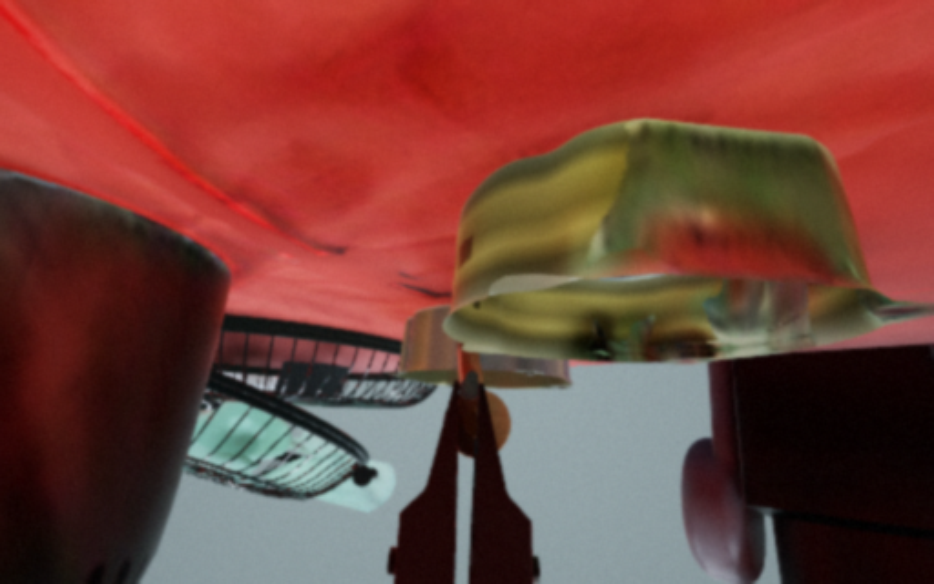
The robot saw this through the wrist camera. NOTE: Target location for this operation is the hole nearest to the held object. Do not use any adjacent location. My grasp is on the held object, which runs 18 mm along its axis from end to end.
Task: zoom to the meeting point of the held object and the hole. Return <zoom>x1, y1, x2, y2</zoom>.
<zoom>360, 310, 550, 500</zoom>
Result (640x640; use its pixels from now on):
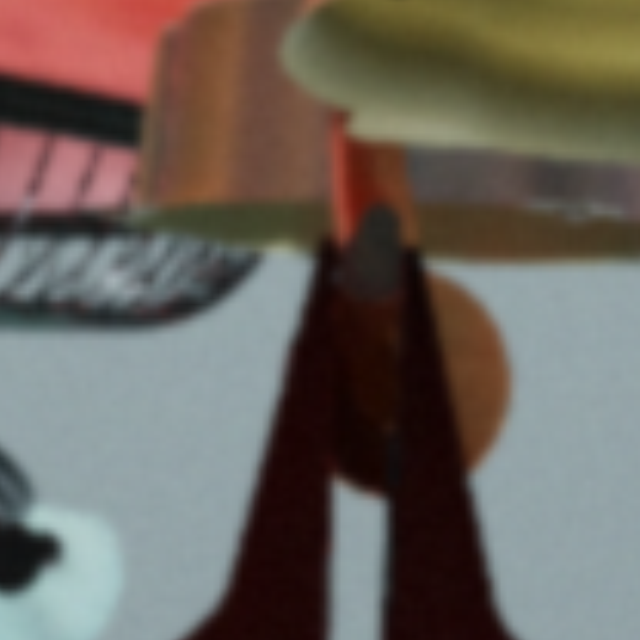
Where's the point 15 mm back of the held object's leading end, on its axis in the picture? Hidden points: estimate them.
[378, 233]
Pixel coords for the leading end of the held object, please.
[371, 270]
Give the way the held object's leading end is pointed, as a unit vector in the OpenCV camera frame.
[-0.03, 0.40, 0.92]
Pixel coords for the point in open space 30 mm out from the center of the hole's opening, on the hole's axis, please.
[439, 381]
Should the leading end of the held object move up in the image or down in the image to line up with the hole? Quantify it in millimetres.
down, 9.2 mm
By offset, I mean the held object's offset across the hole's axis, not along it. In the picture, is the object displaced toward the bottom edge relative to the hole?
No
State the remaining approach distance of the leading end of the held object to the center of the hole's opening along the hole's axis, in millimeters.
Hard to tell when looking along the axis: about 0 to 6 mm. A side view would help.
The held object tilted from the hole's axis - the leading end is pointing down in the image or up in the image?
down
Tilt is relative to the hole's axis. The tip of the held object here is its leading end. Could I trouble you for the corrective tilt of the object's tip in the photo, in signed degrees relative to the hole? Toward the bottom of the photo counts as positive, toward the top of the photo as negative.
-7°
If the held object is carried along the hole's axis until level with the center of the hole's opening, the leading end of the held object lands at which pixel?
[371, 270]
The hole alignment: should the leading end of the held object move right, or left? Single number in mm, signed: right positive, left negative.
2.4
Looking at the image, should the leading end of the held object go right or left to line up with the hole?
right
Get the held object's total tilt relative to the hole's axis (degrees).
7 deg
